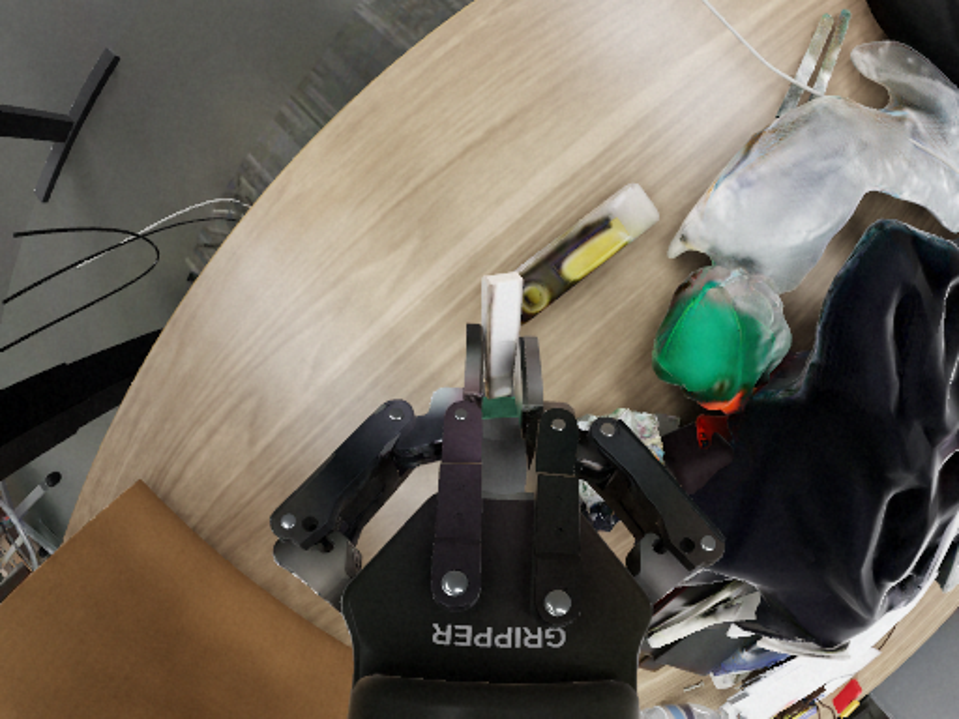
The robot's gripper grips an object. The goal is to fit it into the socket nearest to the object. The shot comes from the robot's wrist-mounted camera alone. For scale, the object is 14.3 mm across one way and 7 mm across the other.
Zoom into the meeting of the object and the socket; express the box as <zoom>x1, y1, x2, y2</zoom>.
<zoom>420, 260, 610, 450</zoom>
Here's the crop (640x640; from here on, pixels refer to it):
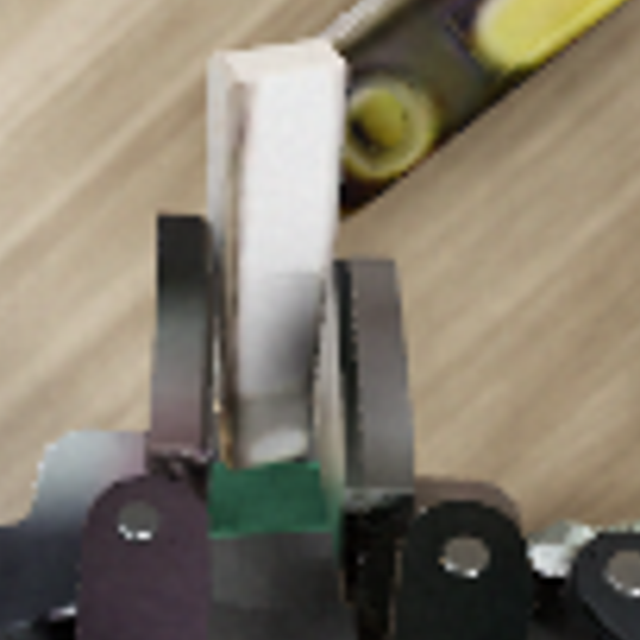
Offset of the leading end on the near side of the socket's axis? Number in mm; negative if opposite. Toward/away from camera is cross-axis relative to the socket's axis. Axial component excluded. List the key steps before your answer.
Leading end at (263, 453), socket at (274, 497)
Gap along the axis ≈ 8.0 mm
Pushed straight in, it lands at (263, 497)
Its miss has a component of 0.7 px to the far side
Scale that way ≈ 5.18 px/mm
Offset = 0.7 / 5.18 = 0.1 mm
Answer: -0.1
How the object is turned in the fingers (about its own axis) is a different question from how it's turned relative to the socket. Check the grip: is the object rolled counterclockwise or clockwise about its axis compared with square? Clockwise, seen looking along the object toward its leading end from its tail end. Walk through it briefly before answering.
Across its leading end, its midline runs from (222, 462) to (303, 443)
Square in the fingers, that would run from (220, 452) to (306, 454)
So it's rolled about 21° counterclockwise
Answer: Counterclockwise
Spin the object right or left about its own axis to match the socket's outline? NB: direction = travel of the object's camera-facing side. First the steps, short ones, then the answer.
Across its leading end, its midline runs from (222, 462) to (303, 443)
Matched to the socket, that would run from (220, 453) to (306, 453)
So it's rolled about 18° right
Answer: Left
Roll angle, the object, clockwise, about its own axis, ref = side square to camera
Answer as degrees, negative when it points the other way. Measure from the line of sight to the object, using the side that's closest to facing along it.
-22
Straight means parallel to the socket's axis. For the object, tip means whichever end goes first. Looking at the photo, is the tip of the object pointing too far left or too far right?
It's pointing too far left.
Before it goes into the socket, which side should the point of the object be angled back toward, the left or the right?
It should be angled back toward the right.
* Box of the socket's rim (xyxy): [205, 466, 346, 530]
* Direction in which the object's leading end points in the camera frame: [-0.01, 0.78, 0.63]
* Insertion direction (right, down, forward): [0.03, 0.79, 0.61]
